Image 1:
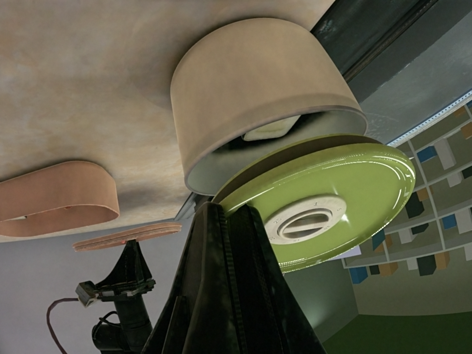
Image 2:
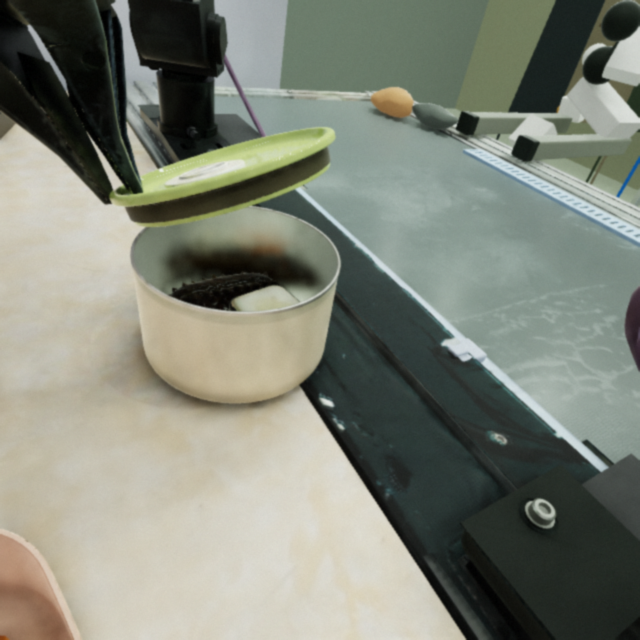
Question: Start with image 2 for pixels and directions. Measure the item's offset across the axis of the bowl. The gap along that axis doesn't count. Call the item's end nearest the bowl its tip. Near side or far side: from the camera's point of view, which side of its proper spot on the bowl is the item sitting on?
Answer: Far side
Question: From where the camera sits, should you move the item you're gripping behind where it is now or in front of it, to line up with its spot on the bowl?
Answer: In front
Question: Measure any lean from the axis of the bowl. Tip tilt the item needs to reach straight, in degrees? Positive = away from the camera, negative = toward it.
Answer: +13°
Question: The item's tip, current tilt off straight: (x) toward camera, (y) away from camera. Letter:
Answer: x
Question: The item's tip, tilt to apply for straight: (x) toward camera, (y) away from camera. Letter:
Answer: y
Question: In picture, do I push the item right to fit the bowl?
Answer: Yes
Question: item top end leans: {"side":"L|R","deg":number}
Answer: {"side":"L","deg":21}
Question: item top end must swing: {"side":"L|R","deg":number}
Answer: {"side":"R","deg":21}
